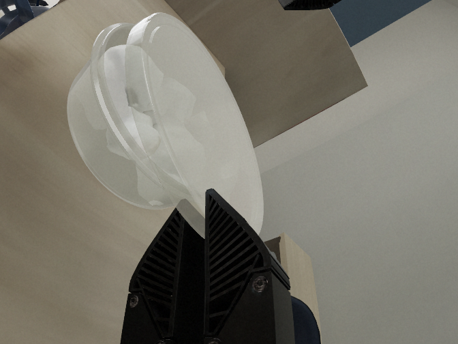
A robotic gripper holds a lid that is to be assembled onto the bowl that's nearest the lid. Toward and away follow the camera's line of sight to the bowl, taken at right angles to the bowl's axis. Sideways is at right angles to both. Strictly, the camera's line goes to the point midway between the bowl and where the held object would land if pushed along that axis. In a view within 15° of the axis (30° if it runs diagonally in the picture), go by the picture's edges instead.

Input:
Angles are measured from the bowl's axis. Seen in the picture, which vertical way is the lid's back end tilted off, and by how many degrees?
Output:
Down, 9°
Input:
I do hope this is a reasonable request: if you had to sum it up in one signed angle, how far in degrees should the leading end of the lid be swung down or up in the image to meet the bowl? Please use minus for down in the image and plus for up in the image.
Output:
-9°
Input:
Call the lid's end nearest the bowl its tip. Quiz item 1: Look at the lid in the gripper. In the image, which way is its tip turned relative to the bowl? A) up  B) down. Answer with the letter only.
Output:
A
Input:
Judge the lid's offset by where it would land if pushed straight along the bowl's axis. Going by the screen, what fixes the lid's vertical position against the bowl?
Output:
Bring it higher
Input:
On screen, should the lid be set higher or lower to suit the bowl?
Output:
higher
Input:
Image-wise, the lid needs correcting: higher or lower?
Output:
Higher
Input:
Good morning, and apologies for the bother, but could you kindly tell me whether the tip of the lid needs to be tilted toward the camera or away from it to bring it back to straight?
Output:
Away
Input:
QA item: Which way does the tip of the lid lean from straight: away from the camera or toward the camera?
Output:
The tip leans 6° toward the camera.
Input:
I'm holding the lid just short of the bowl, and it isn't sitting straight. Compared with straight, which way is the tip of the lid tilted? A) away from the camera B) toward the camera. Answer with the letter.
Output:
B
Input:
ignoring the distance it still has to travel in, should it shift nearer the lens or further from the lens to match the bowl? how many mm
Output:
further from the lens, 23.8 mm
